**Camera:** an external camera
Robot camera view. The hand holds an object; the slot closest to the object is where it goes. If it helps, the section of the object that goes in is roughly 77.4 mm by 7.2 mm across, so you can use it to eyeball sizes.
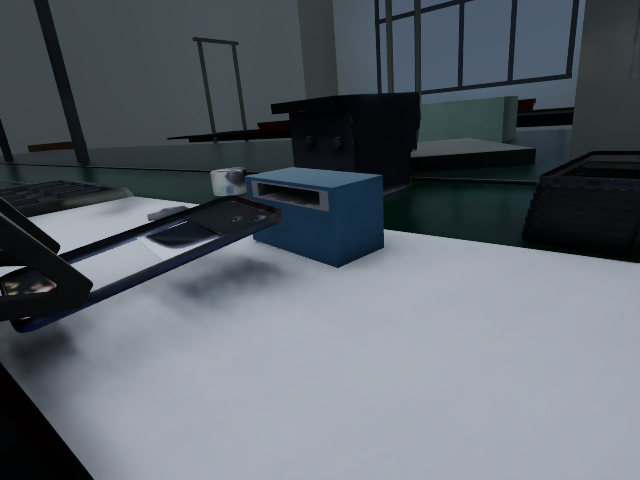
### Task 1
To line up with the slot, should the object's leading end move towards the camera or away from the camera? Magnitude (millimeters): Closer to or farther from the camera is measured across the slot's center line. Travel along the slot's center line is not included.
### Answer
towards, 0.9 mm
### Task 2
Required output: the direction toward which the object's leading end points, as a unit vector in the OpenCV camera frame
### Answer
[0.73, -0.37, 0.58]
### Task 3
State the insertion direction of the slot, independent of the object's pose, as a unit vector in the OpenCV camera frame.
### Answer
[0.73, -0.27, 0.63]
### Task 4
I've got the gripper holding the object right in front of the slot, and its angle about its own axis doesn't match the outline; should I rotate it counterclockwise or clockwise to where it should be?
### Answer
Rotate it 3° counterclockwise.
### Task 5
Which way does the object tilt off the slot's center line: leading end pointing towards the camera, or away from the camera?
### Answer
towards
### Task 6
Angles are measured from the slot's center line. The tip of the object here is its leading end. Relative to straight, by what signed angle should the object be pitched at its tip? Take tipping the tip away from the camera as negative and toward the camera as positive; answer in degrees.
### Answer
-2°
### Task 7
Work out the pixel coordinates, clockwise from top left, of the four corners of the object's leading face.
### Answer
[233, 194], [282, 208], [284, 217], [234, 202]
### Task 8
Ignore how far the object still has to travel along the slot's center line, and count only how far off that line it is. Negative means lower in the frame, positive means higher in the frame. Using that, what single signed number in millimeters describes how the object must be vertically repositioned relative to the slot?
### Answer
+2.9 mm
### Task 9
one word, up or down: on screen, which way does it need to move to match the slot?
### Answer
up
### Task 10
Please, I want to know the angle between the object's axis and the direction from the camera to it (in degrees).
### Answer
61 degrees
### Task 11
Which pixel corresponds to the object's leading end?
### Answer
[256, 205]
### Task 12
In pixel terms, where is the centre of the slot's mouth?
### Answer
[285, 194]
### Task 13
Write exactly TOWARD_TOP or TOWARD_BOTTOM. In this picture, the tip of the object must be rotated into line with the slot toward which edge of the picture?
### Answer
TOWARD_BOTTOM
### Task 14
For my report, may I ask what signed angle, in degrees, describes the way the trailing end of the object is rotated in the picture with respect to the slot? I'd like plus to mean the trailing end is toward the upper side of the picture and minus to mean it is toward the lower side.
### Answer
-6°
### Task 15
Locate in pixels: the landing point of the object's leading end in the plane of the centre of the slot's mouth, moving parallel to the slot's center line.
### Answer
[286, 197]
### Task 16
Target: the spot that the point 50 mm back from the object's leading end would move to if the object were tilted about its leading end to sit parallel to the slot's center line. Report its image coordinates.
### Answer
[197, 220]
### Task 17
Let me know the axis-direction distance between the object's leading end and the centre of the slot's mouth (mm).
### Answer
29.2 mm
